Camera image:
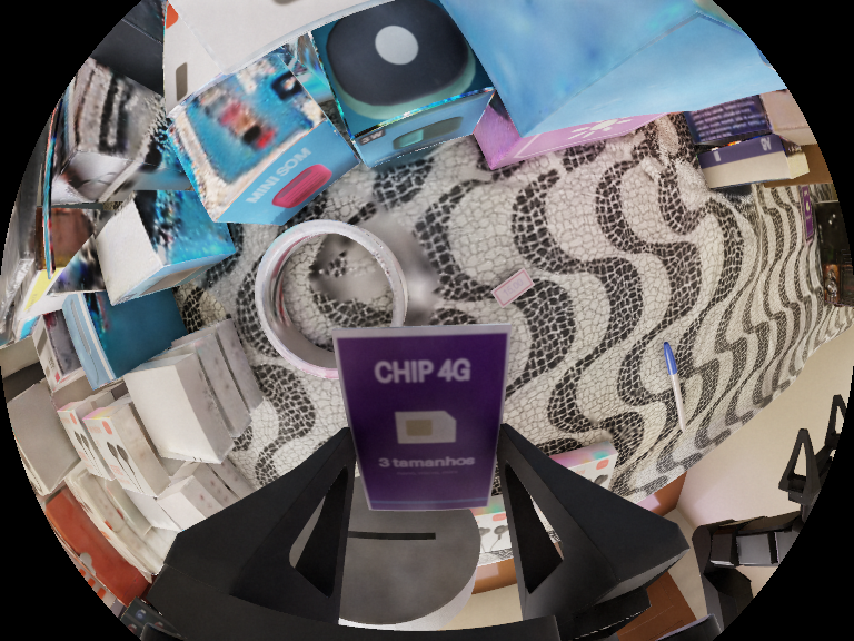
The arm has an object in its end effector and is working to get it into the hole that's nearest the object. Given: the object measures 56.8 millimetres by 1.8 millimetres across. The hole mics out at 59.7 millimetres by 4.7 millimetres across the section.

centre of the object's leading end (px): (428, 509)
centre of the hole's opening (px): (379, 535)
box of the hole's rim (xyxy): [326, 528, 435, 539]
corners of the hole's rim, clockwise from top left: (328, 528), (435, 532), (435, 539), (326, 534)
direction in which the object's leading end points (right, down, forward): [0.03, 0.95, 0.31]
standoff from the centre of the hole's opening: 26.6 mm
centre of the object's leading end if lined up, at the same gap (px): (372, 506)
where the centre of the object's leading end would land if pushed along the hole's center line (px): (430, 538)
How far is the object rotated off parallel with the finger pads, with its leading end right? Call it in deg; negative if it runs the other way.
0
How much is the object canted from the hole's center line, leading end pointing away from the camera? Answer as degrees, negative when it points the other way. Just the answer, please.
4
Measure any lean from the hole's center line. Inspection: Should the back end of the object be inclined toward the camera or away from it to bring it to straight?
The back end should be inclined 4° away from the camera.
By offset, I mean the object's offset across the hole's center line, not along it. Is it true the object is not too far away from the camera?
Yes
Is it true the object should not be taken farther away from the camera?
No
